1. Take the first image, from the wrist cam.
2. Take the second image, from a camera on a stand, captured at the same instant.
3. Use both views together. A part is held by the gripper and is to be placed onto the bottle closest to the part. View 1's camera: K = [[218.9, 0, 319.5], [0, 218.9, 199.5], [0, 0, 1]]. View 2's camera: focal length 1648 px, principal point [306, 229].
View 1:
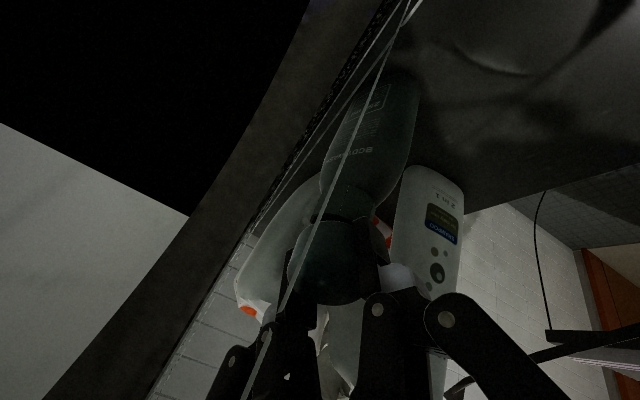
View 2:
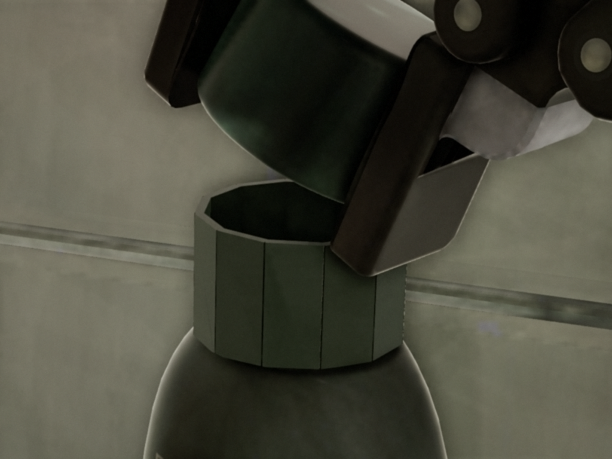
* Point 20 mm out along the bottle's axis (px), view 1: [325, 264]
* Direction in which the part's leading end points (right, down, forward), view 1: [0.17, -0.52, 0.84]
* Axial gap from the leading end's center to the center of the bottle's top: 10 mm
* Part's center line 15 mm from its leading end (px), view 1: [327, 268]
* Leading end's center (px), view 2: [302, 147]
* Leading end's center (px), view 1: [331, 246]

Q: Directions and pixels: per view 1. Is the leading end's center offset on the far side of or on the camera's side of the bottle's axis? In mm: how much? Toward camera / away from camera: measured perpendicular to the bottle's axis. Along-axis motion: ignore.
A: 0 mm

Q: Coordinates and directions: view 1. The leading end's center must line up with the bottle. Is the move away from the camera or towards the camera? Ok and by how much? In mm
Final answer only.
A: 0 mm
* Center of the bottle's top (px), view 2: [303, 209]

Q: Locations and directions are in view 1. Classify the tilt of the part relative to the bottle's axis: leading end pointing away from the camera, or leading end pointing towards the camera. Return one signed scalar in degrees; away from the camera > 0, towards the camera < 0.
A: 26

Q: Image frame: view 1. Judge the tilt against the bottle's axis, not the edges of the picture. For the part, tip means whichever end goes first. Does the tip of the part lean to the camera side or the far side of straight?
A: It leans to the far side, by 26°.
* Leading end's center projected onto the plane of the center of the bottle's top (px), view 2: [301, 209]
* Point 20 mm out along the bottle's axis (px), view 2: [305, 80]
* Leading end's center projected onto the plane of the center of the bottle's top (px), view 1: [337, 230]

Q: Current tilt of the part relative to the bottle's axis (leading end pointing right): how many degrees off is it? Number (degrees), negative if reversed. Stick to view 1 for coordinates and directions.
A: -7

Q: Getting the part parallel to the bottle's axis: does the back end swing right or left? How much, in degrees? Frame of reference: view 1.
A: 7 degrees left
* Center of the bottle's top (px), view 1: [337, 230]

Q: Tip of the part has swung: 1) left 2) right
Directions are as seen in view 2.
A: 1

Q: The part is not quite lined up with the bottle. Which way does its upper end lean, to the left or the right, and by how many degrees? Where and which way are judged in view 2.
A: To the right, 27°
